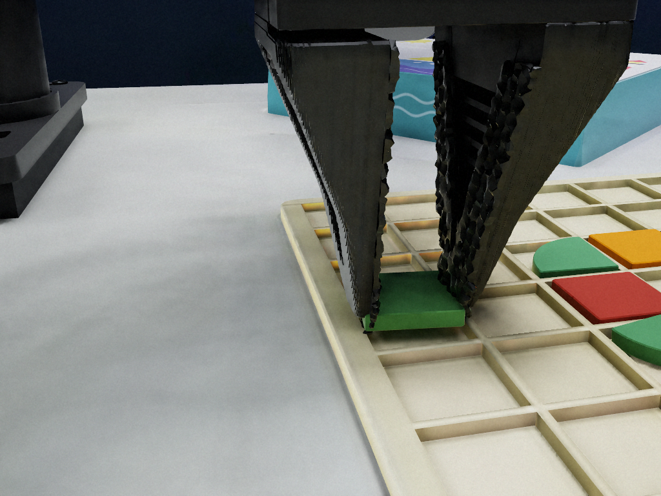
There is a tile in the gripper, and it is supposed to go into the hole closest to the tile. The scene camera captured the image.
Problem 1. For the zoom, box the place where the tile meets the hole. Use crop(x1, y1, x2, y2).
crop(310, 170, 530, 390)
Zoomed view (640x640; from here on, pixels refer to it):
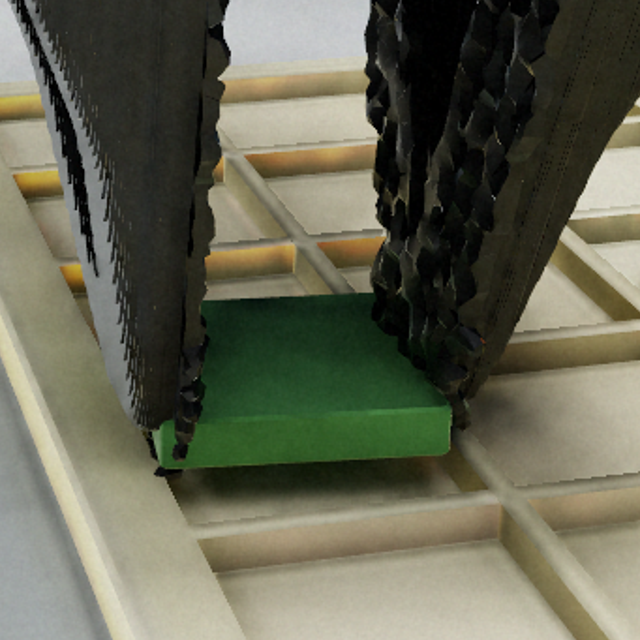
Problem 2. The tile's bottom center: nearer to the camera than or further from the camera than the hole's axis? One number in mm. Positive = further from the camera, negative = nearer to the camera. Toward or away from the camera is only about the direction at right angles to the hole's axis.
4.5
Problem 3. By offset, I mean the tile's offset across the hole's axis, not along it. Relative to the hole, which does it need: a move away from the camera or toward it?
toward
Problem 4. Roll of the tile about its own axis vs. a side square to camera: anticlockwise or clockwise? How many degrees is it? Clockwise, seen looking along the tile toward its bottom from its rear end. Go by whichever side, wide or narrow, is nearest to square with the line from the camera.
11° anticlockwise
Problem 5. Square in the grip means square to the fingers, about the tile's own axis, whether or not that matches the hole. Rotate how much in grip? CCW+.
+5°
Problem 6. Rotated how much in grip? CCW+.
-5°
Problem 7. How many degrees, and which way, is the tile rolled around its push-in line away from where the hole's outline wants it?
7° clockwise.
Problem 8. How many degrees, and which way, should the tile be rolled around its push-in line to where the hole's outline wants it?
7° counterclockwise.
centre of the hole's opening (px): (293, 434)
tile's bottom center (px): (280, 398)
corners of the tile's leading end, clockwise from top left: (129, 346), (385, 334), (451, 456), (160, 471)
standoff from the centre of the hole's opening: 1.4 mm
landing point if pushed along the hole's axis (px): (280, 411)
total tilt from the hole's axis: 1°
